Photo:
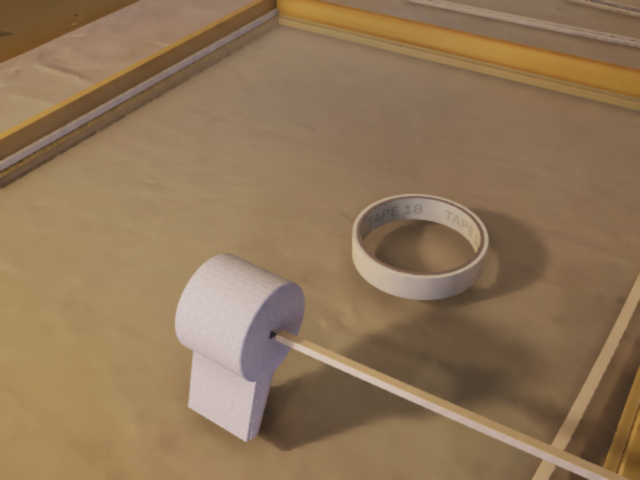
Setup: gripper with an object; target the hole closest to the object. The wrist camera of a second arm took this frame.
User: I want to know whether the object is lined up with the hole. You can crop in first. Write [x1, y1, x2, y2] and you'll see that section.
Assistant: [250, 310, 350, 410]
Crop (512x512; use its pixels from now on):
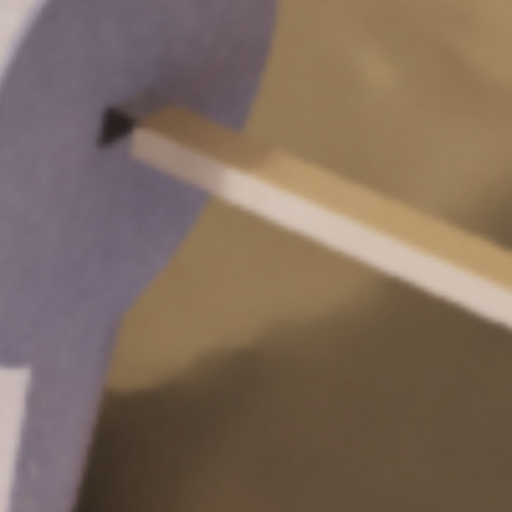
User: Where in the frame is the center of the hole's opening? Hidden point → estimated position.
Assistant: (125, 117)
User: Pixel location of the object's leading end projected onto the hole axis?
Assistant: (154, 132)
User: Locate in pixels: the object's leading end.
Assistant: (152, 130)
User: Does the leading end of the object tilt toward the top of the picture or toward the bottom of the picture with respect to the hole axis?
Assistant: down
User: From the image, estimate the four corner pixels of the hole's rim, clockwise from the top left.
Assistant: (105, 109), (154, 83), (146, 125), (96, 151)
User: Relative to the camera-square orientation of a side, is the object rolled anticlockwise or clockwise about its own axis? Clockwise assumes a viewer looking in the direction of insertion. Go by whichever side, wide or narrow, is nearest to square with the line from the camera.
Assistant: anticlockwise
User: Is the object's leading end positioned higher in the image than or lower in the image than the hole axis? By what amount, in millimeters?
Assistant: 0.1 mm higher
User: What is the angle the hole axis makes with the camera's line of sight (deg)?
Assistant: 64
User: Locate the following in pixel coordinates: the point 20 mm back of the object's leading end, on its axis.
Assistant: (346, 213)
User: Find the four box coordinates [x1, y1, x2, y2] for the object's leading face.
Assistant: [129, 102, 174, 158]
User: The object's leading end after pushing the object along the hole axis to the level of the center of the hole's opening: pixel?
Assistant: (123, 115)
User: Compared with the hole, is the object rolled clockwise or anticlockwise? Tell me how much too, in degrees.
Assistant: Can't tell exactly from this view: probably between 20° clockwise and 12° anticlockwise. A closer look or another angle would help.
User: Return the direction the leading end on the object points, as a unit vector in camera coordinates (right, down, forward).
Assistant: [-0.83, -0.28, 0.49]
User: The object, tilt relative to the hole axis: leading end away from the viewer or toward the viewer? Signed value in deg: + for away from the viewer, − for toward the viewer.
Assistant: 4
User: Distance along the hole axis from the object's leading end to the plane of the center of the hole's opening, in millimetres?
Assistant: 3.1 mm
